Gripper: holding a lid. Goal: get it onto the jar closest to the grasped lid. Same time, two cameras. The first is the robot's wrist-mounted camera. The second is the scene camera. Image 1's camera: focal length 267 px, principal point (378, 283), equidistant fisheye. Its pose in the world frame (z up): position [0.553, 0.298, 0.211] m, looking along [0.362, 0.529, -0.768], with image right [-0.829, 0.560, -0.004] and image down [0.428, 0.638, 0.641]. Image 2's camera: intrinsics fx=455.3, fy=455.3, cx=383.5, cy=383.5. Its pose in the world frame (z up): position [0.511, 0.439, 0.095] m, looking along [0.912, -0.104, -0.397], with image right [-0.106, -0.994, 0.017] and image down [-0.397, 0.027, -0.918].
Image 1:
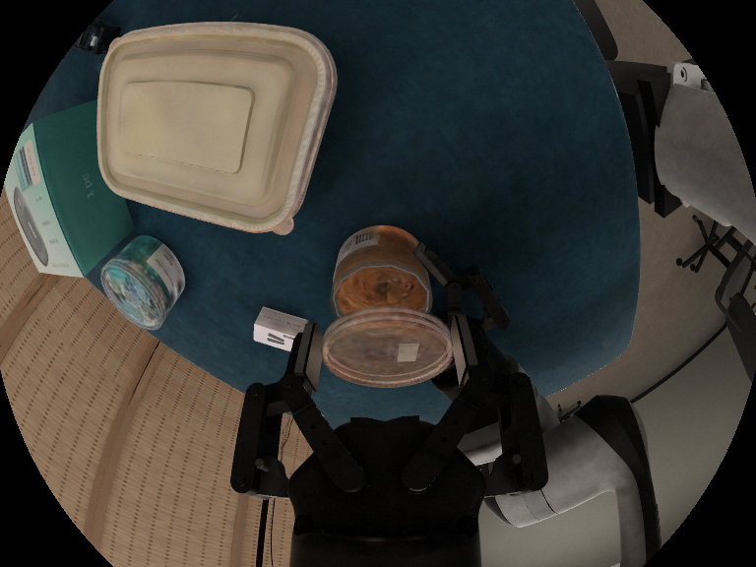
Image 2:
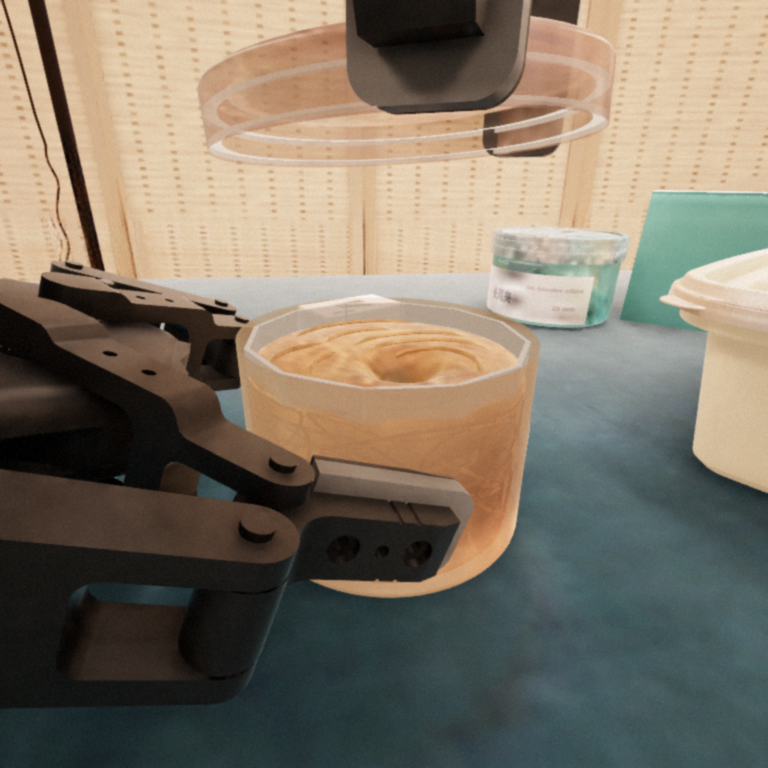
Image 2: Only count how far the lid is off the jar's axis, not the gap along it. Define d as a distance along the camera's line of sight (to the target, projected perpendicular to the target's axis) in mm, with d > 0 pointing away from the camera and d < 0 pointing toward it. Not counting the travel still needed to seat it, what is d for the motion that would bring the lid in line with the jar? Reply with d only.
5.7
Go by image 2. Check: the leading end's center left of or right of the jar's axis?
Right
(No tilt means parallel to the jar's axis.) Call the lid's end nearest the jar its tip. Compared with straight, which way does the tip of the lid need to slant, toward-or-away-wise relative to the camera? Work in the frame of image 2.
Away from the camera
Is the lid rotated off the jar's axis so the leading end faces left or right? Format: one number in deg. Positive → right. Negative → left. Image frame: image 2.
4
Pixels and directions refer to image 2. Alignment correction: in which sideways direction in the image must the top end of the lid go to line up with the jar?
Right
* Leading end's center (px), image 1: (387, 347)
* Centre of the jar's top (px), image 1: (381, 304)
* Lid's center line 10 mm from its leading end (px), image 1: (387, 360)
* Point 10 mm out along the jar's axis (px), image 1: (381, 313)
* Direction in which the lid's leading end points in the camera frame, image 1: [0.01, -0.70, 0.71]
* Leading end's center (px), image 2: (403, 147)
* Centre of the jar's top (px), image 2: (387, 333)
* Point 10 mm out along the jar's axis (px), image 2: (388, 299)
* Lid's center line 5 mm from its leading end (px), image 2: (402, 123)
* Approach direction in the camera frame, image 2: [-0.02, 0.92, 0.40]
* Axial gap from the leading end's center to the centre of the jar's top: 47.0 mm
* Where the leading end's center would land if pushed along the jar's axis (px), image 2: (397, 340)
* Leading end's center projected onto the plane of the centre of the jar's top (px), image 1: (386, 299)
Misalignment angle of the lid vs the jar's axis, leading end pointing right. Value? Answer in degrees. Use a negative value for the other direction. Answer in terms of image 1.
0
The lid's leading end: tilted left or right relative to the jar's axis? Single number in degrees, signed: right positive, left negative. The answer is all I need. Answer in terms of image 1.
0
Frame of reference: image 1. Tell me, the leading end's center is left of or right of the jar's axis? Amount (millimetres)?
4.0 mm right
